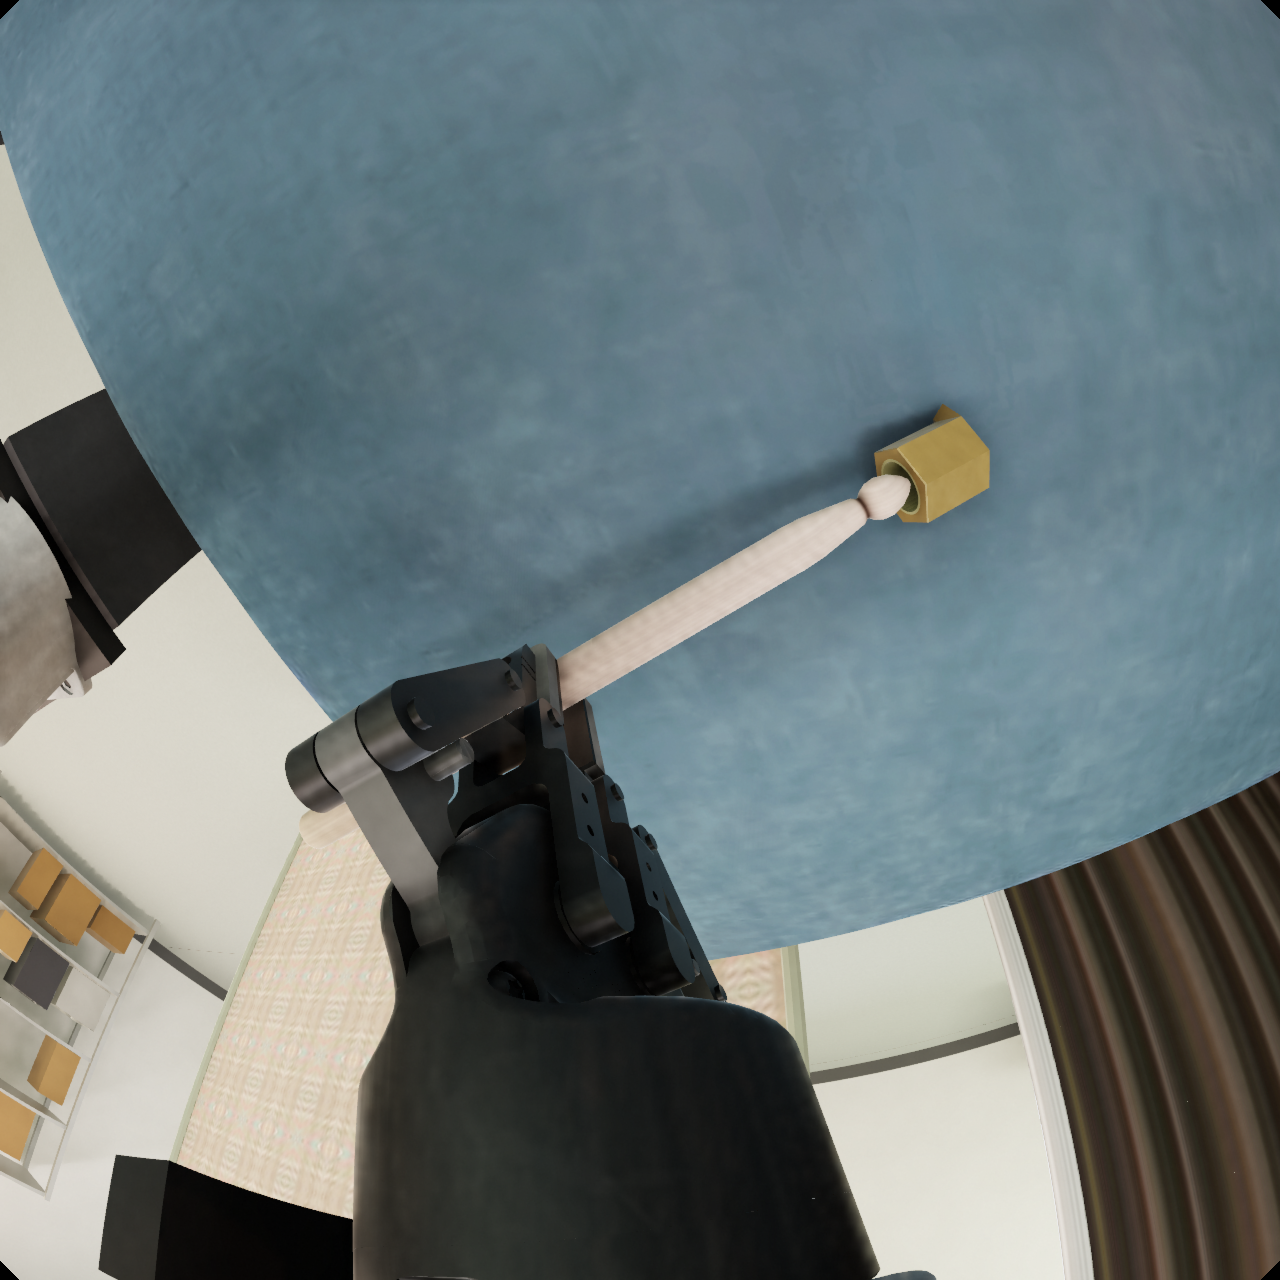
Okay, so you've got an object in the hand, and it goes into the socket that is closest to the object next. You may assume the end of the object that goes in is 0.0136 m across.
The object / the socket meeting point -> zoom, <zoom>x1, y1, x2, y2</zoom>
<zoom>750, 340, 990, 580</zoom>
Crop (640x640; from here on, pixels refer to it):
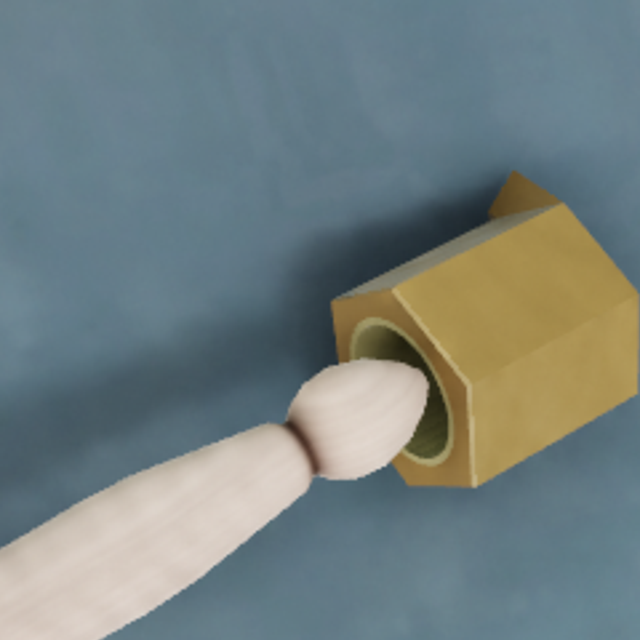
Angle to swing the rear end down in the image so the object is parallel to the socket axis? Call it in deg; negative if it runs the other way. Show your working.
Leading end at (424, 377)
50 mm back along its center line: (88, 576)
If it were straight, that would be at (90, 556)
The difference has a component of 17.3 px down in the image
At about 8.75 px/mm, that's 17.3 / 8.75 = 2.0 mm
Its rear end leans asin(2.0 / 50) = 2° that way, so its leading end points up in the image
So: -2
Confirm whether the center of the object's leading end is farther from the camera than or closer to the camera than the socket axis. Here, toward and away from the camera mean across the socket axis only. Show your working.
Leading end at (424, 377), socket at (401, 392)
Gap along the axis ≈ 0.3 mm
Pushed straight in, it lands at (425, 376)
Its miss has a component of 29.0 px closer to the camera
Scale that way ≈ 3.95 px/mm
Offset = 29.0 / 3.95 = 7.3 mm
So: Closer
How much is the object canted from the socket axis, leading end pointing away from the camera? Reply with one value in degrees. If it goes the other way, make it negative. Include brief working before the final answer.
If it were straight, the object would be seen about 59° from end-on
It's seen about 65° from end-on
Its rear end leans 65 - 59 = 6° farther from the camera, so its leading end points closer to the camera
So: -6
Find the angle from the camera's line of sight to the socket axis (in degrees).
60
